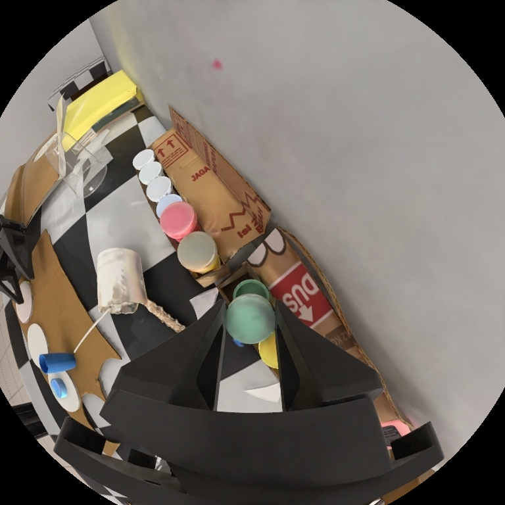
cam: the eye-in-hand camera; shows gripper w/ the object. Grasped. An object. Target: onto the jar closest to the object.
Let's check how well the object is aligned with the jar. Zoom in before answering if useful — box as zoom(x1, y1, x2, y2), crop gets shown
zoom(180, 230, 320, 370)
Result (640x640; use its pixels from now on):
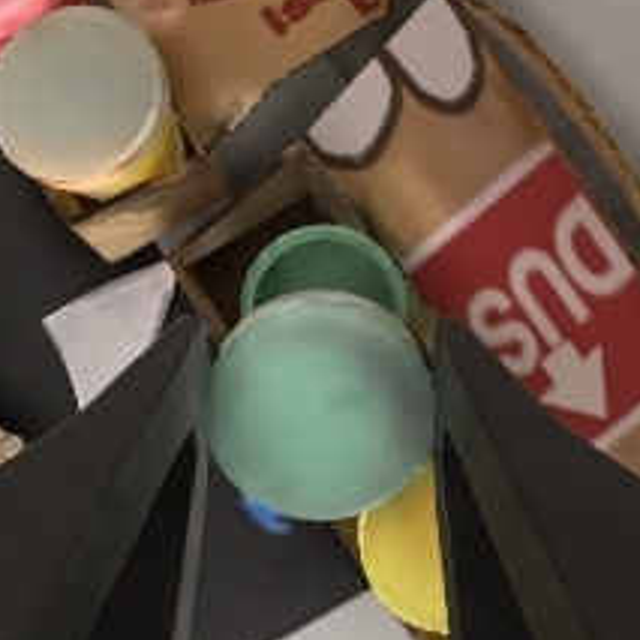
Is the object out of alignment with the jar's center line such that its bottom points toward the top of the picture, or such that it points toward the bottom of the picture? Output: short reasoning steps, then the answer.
Bottom at [320, 397]
10 mm back along its center line: [320, 418]
If it were straight, that would be at [320, 399]
The difference has a component of 19.2 px toward the bottom of the picture
At about 7.72 px/mm, that's 19.2 / 7.72 = 2.5 mm
Its back end leans asin(2.5 / 10) = 14° that way, so its bottom points toward the top of the picture
So: up
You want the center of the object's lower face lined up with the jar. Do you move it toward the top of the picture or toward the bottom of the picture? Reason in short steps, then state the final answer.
Bottom at [320, 397], jar at [324, 306]
Gap along the axis ≈ 11.0 mm
Pushed straight on, it lands at [321, 394]
Its miss has a component of 88.6 px toward the bottom of the picture
Scale that way ≈ 6.56 px/mm
Offset = 88.6 / 6.56 = 13.5 mm
So: up
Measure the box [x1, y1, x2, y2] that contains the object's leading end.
[211, 289, 431, 497]
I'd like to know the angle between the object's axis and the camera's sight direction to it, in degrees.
16
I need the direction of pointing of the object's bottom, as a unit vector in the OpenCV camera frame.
[0.00, 0.04, 1.00]
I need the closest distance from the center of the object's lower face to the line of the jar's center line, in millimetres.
13.5
